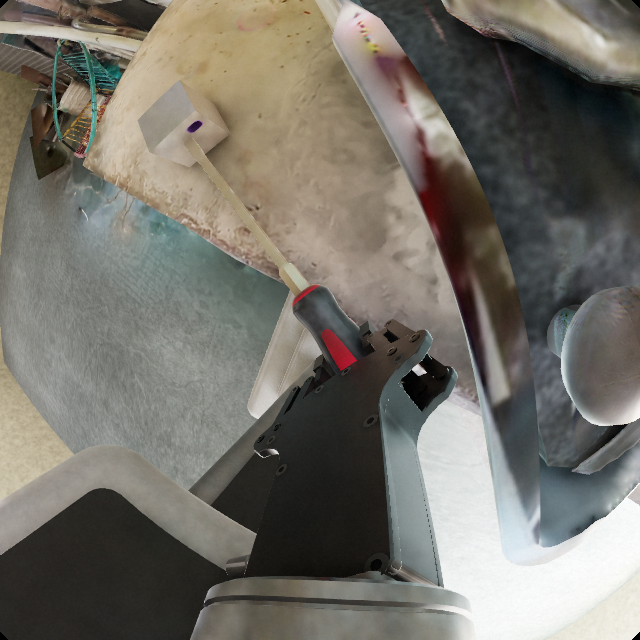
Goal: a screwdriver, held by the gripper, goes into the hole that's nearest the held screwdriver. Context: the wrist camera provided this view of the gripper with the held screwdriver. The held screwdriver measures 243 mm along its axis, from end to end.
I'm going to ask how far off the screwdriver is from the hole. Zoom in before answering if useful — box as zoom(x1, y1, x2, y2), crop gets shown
zoom(130, 90, 230, 190)
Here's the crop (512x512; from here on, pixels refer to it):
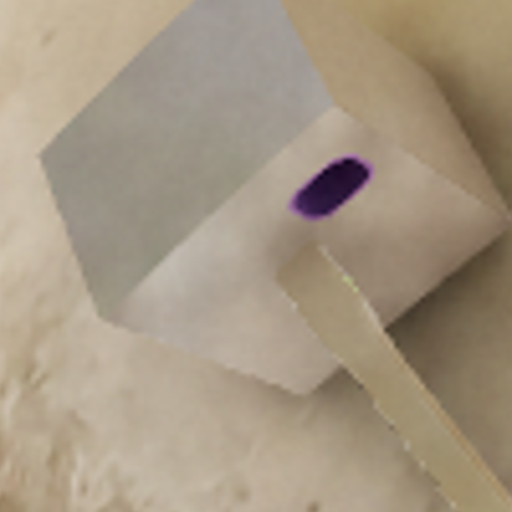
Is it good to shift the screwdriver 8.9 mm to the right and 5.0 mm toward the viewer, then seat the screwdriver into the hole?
No. Swing the screwdriver's back end 8 degrees to the left and 2 degrees away from the viewer, pivoting on its leading end. Then make that move, and push it straight in.
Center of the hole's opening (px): [331, 188]
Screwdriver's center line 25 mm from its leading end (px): [376, 364]
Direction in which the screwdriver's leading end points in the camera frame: [-0.61, -0.80, -0.01]
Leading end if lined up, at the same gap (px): [342, 208]
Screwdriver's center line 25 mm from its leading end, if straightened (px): [354, 381]
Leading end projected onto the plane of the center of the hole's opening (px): [284, 237]
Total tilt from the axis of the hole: 9 degrees
